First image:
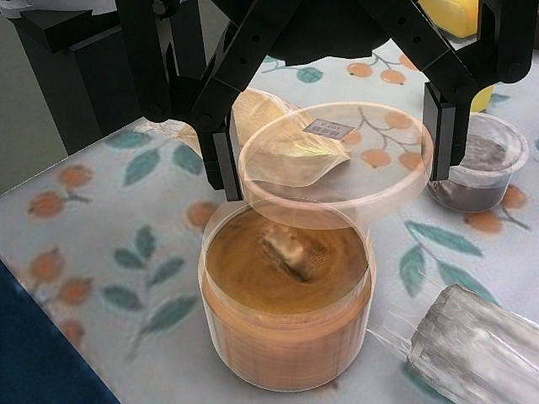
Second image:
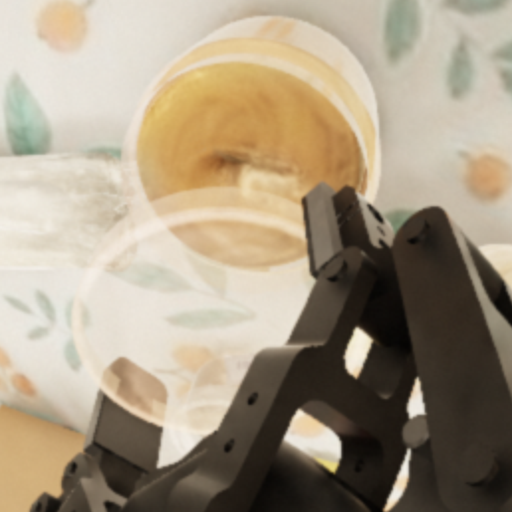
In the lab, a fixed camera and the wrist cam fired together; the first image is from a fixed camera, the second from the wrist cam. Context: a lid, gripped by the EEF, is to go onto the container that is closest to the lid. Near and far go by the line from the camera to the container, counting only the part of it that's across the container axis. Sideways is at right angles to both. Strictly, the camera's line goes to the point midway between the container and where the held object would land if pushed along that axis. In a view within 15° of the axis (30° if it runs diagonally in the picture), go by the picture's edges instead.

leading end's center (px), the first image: (333, 167)
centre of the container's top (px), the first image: (285, 255)
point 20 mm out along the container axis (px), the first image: (285, 227)
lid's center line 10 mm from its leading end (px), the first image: (331, 147)
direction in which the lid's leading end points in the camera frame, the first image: [0.17, 0.78, 0.60]
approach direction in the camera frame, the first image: [0.03, 0.67, 0.74]
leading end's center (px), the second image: (221, 317)
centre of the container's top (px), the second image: (245, 170)
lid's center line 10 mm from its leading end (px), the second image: (222, 340)
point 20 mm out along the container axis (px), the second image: (231, 198)
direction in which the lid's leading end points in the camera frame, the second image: [-0.05, -0.54, 0.84]
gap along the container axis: 34.9 mm
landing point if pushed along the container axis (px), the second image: (244, 254)
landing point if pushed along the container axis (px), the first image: (329, 219)
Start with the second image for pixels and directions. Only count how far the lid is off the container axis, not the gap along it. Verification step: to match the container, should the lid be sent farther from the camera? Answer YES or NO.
NO
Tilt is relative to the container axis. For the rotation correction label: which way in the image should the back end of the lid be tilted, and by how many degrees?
Left, 13°
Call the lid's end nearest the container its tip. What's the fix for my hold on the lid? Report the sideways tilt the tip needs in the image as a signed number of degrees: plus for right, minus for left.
13°
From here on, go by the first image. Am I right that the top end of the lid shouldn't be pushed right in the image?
No
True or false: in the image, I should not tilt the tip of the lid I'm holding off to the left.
False
